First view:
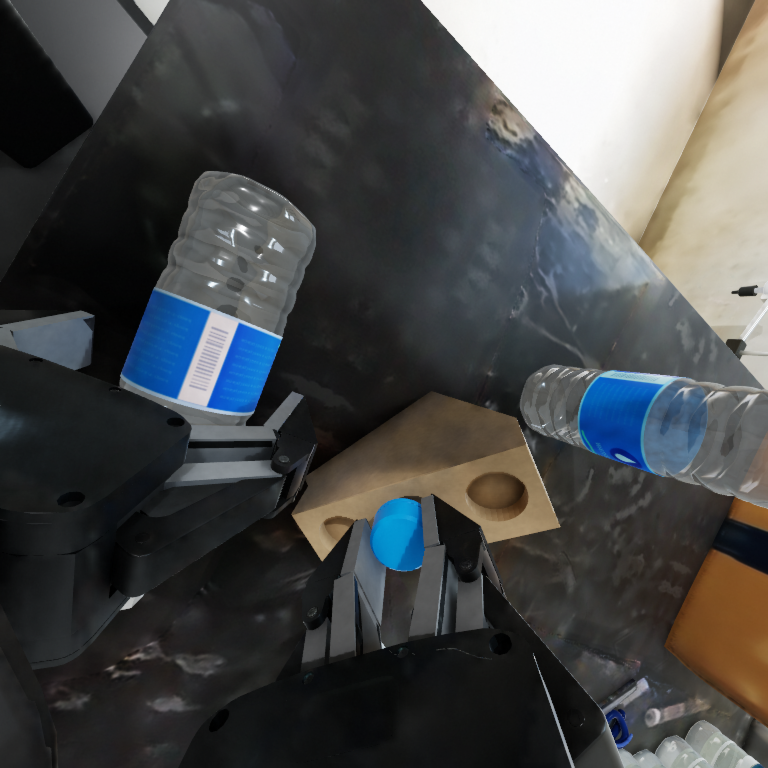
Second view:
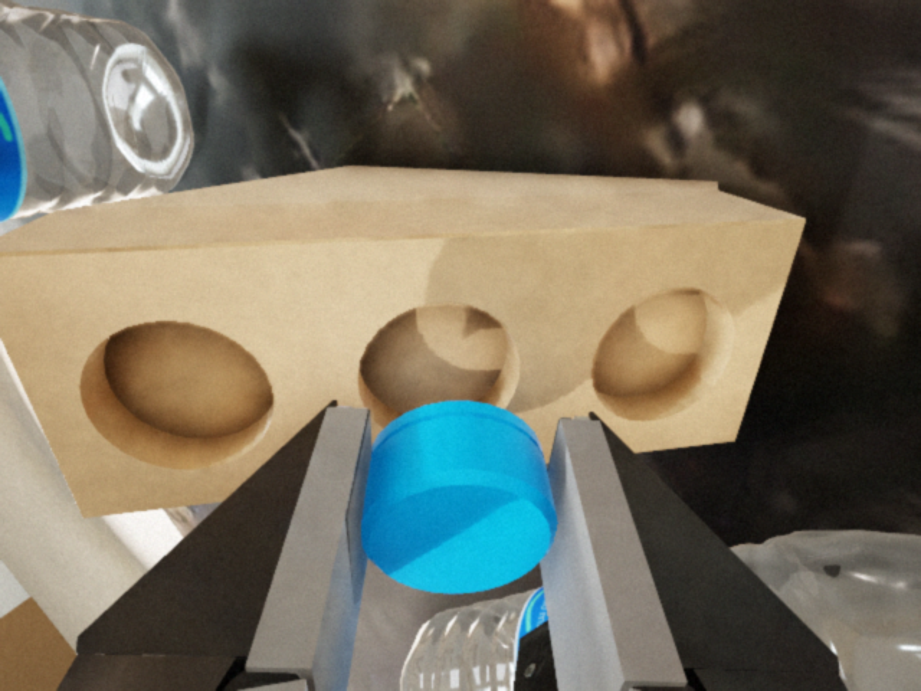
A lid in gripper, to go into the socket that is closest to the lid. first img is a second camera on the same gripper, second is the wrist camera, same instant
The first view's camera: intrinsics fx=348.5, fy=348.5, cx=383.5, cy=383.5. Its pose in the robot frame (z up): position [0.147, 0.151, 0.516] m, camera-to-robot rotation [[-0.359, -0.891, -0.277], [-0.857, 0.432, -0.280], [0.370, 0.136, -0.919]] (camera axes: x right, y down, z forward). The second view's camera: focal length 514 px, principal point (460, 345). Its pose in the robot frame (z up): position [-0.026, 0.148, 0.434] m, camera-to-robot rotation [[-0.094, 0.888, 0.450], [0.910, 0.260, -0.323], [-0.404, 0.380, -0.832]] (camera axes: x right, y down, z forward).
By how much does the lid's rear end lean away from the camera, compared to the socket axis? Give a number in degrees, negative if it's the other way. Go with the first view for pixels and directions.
-10
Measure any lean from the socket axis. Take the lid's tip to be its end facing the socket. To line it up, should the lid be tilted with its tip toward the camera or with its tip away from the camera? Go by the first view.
Tilt it 10° with its tip toward the camera.
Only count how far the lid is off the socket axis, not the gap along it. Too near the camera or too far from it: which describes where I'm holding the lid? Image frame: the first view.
Too near the camera.
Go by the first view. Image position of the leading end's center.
(403, 525)
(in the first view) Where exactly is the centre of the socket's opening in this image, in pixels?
(414, 518)
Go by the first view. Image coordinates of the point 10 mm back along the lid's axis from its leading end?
(402, 537)
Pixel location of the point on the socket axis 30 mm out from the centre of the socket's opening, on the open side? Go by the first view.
(408, 564)
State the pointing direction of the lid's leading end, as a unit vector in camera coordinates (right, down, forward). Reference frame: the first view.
[0.12, -0.19, 0.97]
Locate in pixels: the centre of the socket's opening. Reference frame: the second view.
(440, 378)
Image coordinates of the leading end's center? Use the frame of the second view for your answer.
(456, 464)
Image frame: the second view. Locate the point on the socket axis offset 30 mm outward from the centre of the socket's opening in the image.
(472, 491)
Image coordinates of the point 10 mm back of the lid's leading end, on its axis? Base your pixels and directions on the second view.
(458, 513)
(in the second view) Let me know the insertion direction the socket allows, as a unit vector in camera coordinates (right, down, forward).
[-0.18, -0.46, 0.87]
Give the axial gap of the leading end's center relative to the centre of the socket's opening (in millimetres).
14 mm
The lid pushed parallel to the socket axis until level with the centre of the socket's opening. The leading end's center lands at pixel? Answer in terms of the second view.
(443, 417)
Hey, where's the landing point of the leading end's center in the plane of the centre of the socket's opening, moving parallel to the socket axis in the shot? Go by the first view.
(406, 506)
